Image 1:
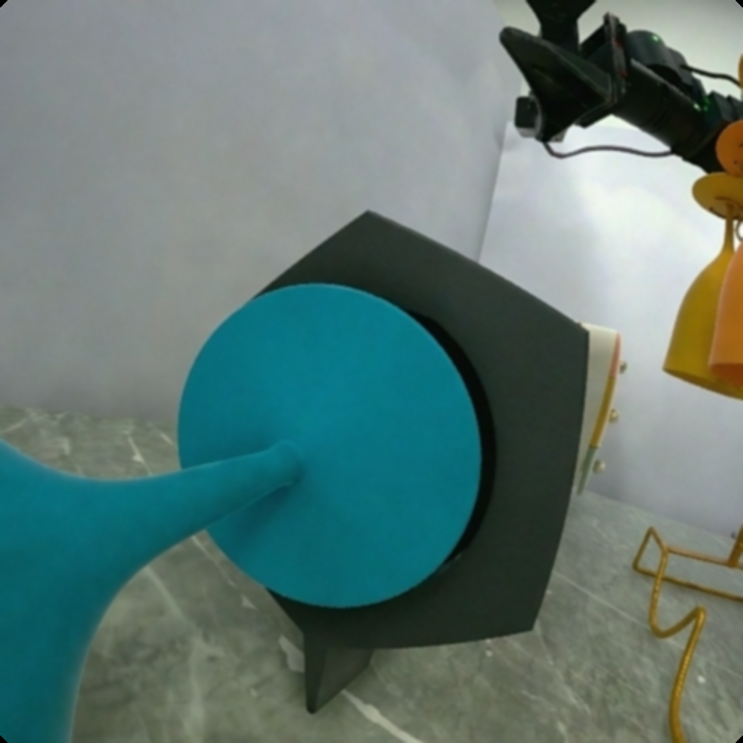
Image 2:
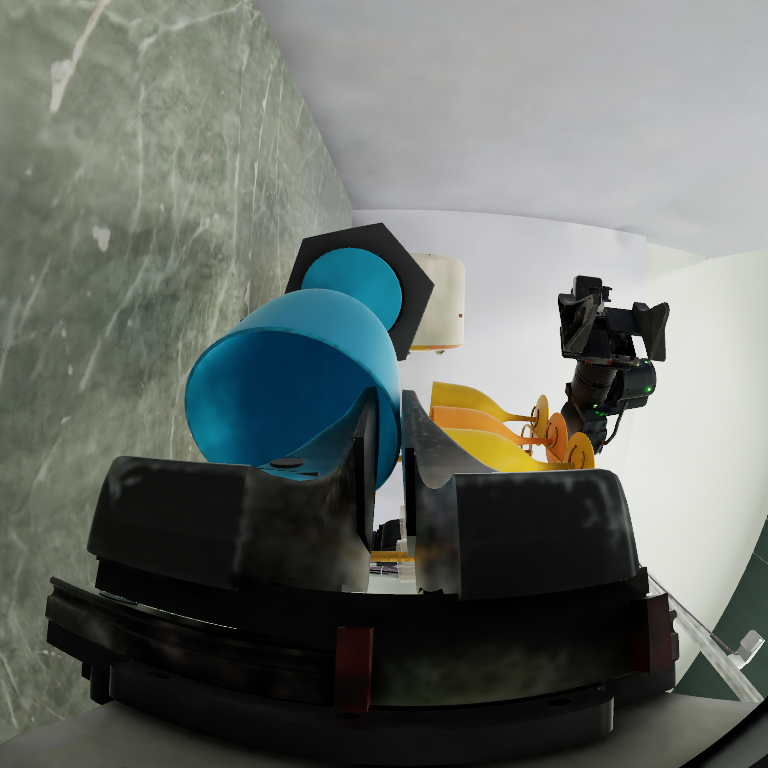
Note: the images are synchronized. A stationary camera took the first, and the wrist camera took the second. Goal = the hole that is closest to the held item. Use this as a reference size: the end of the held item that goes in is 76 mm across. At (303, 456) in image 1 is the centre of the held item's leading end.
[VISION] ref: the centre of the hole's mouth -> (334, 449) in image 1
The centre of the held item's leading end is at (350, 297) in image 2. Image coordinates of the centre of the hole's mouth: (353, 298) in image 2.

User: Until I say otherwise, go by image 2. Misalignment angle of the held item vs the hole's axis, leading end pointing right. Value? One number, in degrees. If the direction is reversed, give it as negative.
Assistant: 0
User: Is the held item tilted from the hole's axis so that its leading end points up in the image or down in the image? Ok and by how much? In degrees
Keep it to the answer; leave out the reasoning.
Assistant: up, 16 degrees
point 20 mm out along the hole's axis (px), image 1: (275, 456)
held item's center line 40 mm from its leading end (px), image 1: (170, 509)
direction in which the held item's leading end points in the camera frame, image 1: [0.27, 0.03, 0.96]
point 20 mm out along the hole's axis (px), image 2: (350, 298)
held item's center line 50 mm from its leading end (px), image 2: (338, 320)
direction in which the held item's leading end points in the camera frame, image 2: [0.07, -0.50, 0.86]
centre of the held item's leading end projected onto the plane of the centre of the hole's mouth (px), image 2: (352, 297)
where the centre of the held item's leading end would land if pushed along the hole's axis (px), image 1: (331, 452)
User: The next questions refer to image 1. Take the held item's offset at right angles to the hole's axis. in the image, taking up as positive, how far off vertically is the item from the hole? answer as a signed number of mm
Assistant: -0.6 mm
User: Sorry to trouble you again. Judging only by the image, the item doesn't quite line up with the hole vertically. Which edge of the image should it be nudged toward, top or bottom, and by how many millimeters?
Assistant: Top, 0.6 mm
